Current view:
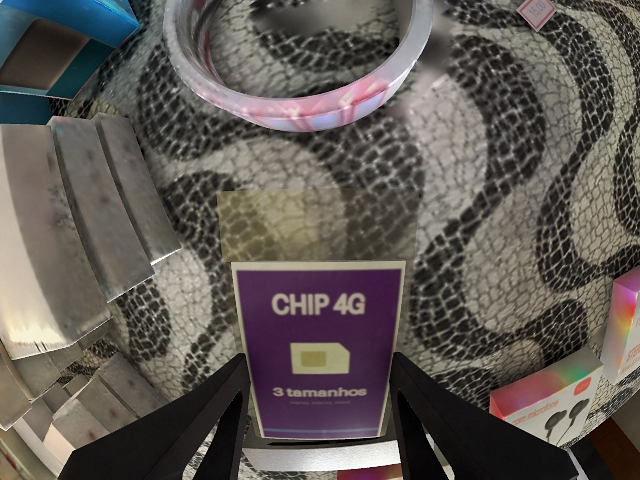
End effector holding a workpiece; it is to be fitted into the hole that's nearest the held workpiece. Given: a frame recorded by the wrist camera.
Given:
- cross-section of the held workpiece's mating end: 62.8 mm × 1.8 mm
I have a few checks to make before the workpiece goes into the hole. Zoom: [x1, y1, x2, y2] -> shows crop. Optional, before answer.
[130, 110, 500, 480]
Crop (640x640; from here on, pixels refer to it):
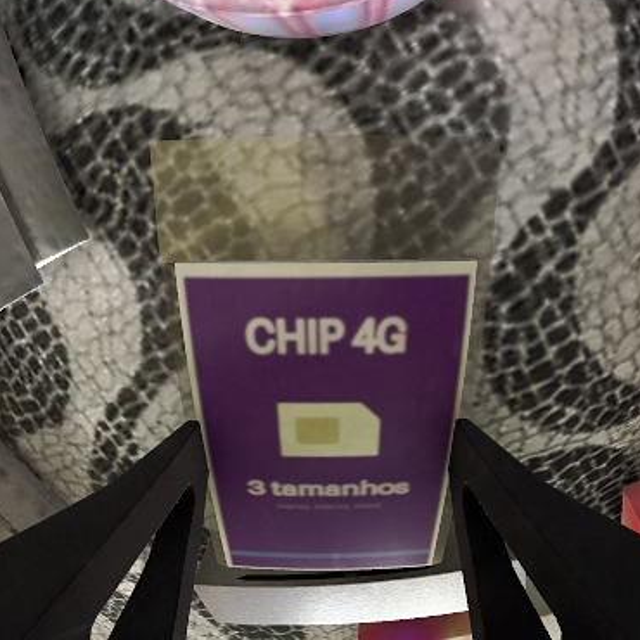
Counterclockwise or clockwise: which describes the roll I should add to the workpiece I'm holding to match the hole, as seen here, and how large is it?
Clockwise, 5°.
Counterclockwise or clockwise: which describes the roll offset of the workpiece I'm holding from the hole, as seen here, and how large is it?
Counterclockwise, 5°.
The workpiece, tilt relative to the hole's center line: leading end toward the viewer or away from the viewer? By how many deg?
7 degrees away
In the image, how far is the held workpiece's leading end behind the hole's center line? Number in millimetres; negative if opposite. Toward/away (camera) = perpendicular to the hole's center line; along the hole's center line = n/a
-9
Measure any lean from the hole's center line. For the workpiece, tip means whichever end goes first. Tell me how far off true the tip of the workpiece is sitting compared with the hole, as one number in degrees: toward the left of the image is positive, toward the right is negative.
11°
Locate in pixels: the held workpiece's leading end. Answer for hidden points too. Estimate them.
(329, 567)
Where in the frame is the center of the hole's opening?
(331, 575)
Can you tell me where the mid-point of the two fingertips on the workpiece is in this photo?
(327, 443)
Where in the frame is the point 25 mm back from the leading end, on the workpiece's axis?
(328, 512)
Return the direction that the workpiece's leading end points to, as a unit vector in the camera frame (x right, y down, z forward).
[0.01, 0.96, 0.27]
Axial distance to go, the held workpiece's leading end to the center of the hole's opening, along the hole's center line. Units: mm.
15 mm
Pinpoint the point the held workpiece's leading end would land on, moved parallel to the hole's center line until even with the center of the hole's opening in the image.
(341, 596)
